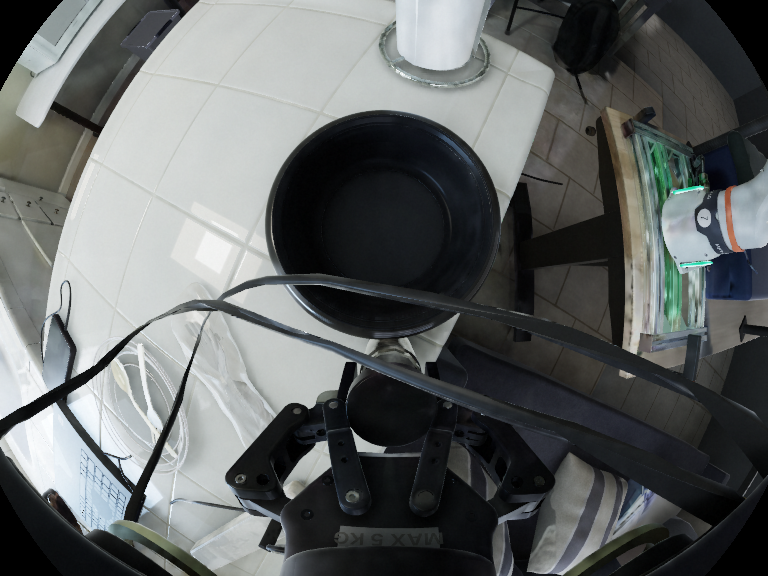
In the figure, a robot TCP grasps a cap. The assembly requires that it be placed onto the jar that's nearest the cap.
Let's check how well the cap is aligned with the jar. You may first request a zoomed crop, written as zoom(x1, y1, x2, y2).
zoom(330, 310, 470, 450)
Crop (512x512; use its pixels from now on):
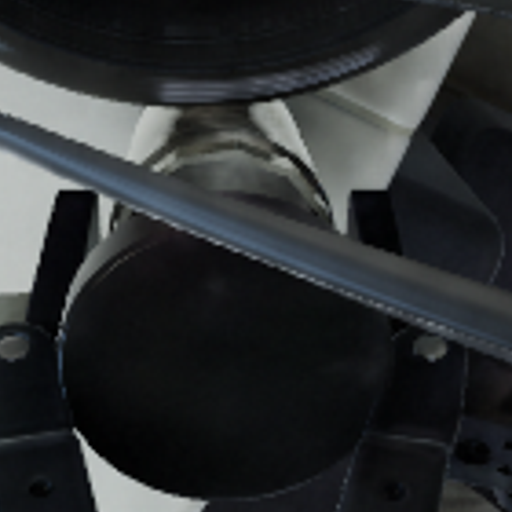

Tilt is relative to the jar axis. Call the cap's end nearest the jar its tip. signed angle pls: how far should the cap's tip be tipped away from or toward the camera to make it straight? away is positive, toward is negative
+8°

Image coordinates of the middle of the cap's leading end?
[224, 335]

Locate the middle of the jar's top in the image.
[222, 259]

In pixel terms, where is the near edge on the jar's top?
[217, 149]

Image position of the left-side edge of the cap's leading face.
[64, 339]

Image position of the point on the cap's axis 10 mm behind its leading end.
[225, 372]

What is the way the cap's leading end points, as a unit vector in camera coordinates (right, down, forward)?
[0.00, -0.14, 0.99]

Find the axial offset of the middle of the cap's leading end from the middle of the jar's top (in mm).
33.3 mm

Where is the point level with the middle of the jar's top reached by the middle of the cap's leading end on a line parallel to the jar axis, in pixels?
[220, 260]
